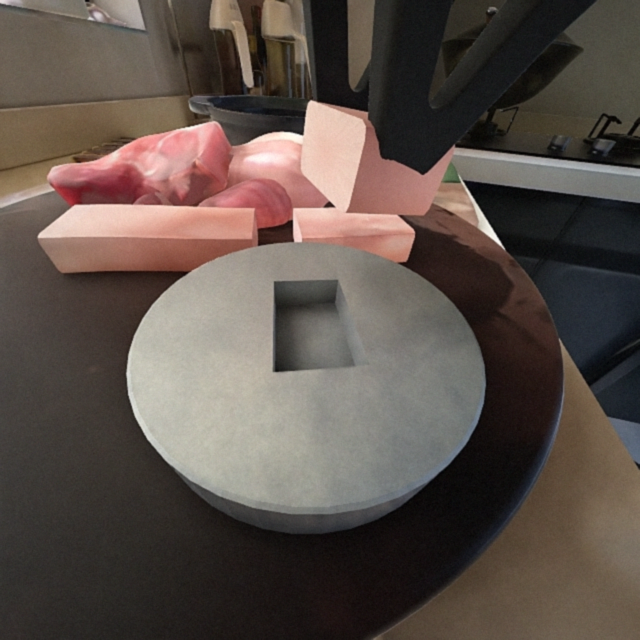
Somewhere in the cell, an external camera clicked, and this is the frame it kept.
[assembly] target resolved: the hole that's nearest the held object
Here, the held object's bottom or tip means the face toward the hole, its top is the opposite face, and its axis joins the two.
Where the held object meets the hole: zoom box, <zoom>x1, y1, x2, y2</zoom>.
<zoom>160, 140, 530, 510</zoom>
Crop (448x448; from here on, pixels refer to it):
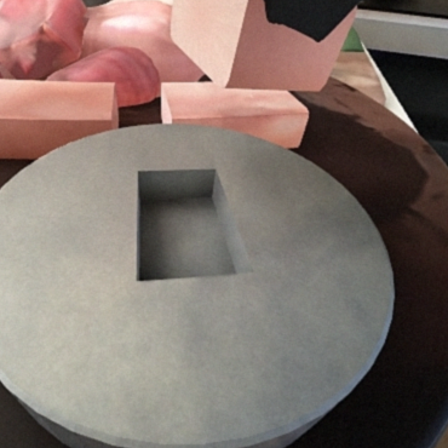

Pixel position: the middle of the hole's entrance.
[185, 214]

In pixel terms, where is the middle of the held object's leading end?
[235, 63]

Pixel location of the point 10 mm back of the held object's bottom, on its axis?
[246, 19]

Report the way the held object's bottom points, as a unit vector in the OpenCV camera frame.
[-0.17, 0.74, 0.65]

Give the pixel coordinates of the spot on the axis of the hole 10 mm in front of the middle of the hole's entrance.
[187, 183]

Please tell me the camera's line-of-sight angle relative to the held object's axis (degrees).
76°

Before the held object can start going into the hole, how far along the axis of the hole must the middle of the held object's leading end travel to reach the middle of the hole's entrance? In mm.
30 mm

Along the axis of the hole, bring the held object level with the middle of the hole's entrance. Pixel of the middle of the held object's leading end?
[221, 162]

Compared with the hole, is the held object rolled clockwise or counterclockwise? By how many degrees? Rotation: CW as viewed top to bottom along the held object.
counterclockwise, 13°

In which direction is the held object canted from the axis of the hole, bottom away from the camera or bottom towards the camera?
towards

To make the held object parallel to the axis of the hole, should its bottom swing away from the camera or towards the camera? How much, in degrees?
away, 2°

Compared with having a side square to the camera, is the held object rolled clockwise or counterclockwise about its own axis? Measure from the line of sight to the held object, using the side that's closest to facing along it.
counterclockwise

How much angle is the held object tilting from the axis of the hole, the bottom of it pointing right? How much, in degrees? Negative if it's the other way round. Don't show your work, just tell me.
-6

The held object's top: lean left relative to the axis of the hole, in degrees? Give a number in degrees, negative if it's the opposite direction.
-6

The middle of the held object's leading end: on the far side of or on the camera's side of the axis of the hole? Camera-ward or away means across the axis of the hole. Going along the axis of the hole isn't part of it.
far side

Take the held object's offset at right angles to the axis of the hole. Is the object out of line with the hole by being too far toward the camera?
No
